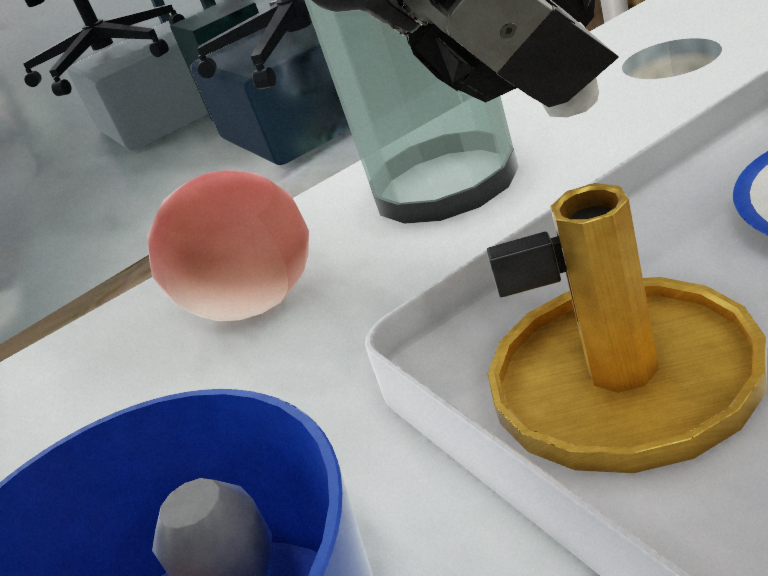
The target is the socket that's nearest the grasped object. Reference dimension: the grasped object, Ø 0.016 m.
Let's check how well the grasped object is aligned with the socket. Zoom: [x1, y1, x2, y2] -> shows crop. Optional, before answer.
[450, 30, 670, 250]
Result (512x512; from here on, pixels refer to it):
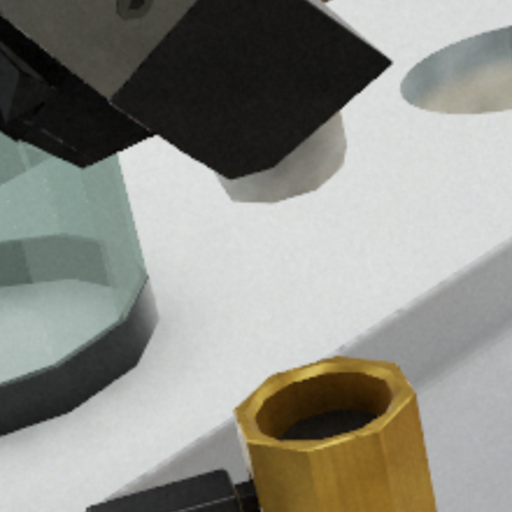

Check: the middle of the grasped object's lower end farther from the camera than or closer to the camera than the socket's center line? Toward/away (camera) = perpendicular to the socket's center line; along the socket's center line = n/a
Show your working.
Bottom at (282, 177), socket at (322, 400)
Gap along the axis ≈ 33.8 mm
Pushed straight in, it lands at (329, 407)
Its miss has a component of 7.6 px closer to the camera
Scale that way ≈ 3.62 px/mm
Offset = 7.6 / 3.62 = 2.1 mm
=> closer

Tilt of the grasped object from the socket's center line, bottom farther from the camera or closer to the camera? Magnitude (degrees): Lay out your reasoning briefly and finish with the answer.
If it were straight, the grasped object would be seen about 67° from end-on
It's seen about 66° from end-on
Its rear end leans 67 - 66 = 1° closer to the camera, so its bottom points farther from the camera
=> farther, 1°

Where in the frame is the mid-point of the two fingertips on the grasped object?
(307, 86)

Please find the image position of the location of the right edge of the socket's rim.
(395, 384)

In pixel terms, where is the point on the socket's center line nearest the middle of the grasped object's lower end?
(275, 172)
